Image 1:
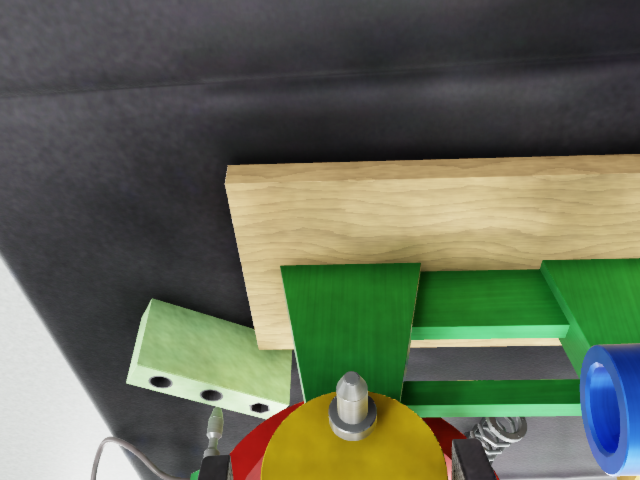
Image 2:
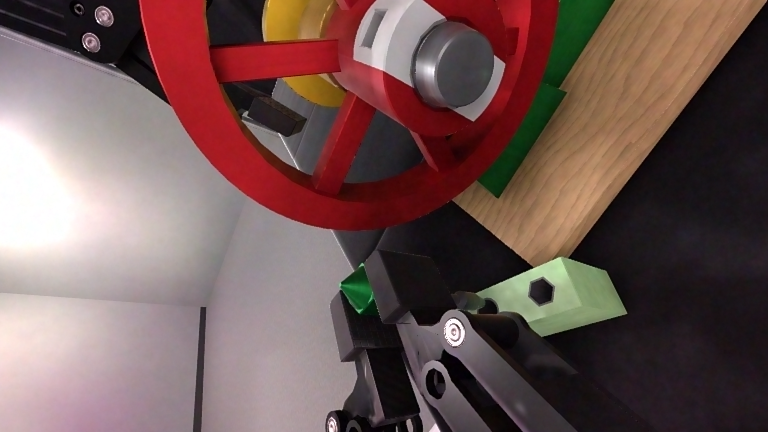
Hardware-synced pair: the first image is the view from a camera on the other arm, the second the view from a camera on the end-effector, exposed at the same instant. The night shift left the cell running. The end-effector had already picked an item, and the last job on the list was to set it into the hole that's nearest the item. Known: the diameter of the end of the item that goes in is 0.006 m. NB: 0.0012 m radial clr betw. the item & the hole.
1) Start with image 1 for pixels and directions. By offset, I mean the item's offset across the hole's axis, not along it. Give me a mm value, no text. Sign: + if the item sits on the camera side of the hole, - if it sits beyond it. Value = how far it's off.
0.7
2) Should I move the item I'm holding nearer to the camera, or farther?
I should move it farther.
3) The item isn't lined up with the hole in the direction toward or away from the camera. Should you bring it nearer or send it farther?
Farther
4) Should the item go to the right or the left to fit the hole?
It should go to the left.
